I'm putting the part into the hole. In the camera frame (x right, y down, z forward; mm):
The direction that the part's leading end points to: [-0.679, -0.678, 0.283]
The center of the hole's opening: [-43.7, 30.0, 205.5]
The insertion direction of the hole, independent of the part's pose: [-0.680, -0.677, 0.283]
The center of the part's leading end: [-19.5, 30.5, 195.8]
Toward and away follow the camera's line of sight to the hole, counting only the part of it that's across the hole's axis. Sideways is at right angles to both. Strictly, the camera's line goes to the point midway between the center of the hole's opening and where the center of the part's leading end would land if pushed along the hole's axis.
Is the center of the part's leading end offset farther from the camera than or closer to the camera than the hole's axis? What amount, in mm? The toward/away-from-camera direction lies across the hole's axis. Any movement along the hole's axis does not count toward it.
closer, 7.9 mm
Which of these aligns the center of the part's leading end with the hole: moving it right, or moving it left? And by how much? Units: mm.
left, 15.3 mm
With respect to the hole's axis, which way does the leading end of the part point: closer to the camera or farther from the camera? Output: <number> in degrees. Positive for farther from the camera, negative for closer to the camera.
0
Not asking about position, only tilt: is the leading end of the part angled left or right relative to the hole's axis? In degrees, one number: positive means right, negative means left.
0
